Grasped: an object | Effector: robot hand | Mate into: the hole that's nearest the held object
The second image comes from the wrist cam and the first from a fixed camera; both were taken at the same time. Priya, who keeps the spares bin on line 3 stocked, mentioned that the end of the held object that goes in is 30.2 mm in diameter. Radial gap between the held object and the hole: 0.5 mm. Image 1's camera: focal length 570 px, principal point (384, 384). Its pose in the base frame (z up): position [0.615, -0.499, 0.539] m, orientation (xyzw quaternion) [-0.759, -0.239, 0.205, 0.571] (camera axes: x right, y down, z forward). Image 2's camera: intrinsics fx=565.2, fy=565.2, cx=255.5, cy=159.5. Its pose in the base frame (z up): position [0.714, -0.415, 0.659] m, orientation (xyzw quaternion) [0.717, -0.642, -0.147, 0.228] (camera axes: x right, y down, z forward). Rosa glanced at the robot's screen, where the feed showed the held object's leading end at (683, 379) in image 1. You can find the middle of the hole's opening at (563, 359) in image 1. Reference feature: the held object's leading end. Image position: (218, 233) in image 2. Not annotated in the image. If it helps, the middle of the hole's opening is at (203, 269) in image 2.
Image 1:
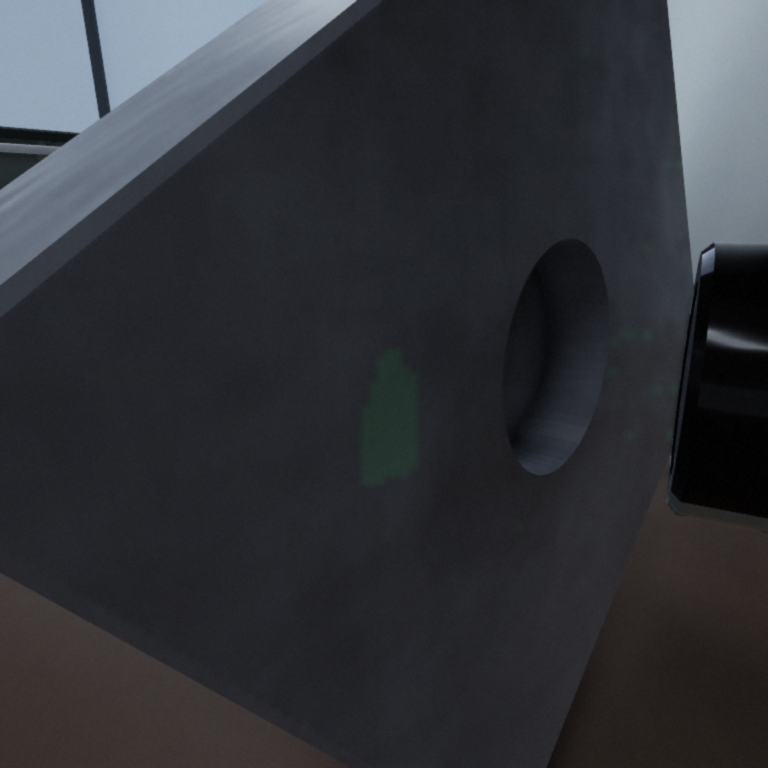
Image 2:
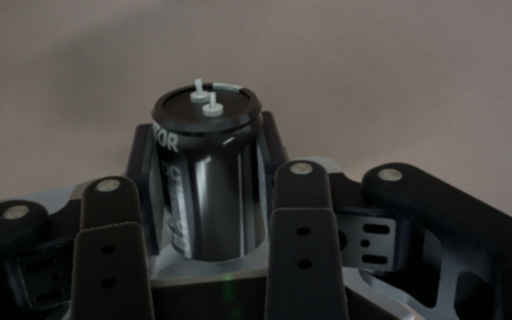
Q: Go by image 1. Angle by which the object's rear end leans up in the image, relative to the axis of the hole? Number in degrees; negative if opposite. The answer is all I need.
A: 2
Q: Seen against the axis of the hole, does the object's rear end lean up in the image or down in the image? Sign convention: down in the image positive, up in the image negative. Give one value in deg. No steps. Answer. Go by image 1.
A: -2
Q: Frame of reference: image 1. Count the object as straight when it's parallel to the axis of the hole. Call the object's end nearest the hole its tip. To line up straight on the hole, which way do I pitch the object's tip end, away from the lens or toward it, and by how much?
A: Away from the lens, 15°
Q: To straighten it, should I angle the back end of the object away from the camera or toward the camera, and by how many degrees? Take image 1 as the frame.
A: Toward the camera, 15 degrees
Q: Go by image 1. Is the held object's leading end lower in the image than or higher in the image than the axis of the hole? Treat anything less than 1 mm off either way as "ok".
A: ok
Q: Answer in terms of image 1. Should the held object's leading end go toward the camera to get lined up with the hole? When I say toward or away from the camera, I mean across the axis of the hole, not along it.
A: no
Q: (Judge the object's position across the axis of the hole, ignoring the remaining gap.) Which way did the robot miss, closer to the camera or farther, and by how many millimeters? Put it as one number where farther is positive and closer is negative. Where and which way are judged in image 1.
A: -2 mm
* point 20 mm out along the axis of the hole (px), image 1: (736, 381)
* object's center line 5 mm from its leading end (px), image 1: (734, 384)
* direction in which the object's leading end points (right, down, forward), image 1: [-0.89, -0.12, 0.44]
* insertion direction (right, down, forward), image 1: [-0.74, -0.15, 0.65]
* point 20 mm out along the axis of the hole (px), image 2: (215, 220)
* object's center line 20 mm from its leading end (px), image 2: (213, 177)
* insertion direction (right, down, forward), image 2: [-0.22, 0.84, 0.49]
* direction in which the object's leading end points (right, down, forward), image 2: [0.04, 0.87, 0.49]
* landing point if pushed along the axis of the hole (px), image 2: (209, 269)
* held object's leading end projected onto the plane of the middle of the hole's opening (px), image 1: (557, 362)
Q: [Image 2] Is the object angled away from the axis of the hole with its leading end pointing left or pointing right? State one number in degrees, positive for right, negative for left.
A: 15
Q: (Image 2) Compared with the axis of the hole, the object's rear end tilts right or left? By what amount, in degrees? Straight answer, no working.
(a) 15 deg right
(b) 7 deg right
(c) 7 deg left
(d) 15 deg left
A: d
